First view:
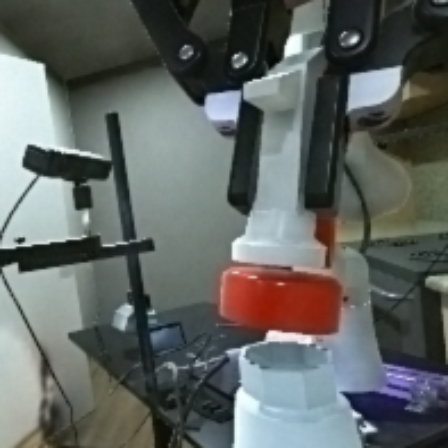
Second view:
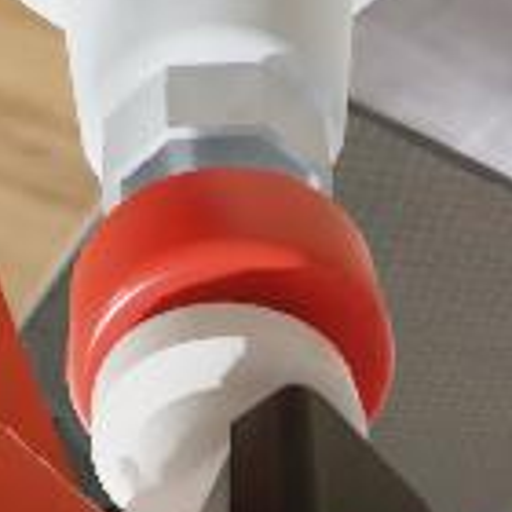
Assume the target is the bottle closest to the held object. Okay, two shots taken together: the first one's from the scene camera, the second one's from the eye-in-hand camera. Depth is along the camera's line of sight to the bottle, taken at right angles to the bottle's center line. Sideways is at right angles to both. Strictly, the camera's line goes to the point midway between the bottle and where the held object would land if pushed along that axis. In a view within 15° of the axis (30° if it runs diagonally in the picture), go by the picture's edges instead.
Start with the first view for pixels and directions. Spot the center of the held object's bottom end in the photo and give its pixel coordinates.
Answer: [275, 320]
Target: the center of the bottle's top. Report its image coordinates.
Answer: [284, 354]
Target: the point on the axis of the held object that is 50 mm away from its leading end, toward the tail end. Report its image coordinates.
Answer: [289, 160]
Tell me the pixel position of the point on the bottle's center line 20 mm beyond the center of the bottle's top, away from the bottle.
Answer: [277, 293]
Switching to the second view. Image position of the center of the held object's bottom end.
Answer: [223, 299]
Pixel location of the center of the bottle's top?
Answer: [217, 214]
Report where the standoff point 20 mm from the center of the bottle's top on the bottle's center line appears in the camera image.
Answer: [224, 345]
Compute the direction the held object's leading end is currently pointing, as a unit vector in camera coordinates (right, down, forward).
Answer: [-0.07, -0.44, 0.90]
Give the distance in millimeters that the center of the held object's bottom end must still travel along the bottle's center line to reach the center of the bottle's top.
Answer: 11.7 mm
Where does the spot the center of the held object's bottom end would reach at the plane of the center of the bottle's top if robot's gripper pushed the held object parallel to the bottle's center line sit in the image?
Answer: [220, 225]
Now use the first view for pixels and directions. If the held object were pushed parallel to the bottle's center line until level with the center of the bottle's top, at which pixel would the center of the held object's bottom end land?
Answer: [279, 355]
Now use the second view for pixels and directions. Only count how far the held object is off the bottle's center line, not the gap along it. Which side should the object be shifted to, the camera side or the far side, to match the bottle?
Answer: The camera side, 1.9 mm.
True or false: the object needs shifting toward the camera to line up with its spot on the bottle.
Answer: True
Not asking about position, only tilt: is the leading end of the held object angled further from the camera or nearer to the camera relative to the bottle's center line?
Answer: Further
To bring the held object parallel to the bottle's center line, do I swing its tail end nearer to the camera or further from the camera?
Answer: Further
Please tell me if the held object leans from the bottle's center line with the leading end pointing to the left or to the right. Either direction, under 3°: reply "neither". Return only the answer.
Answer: neither
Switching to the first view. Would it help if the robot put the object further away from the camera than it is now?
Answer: Yes
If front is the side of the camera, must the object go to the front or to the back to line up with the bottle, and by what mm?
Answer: To the back, 1.3 mm.
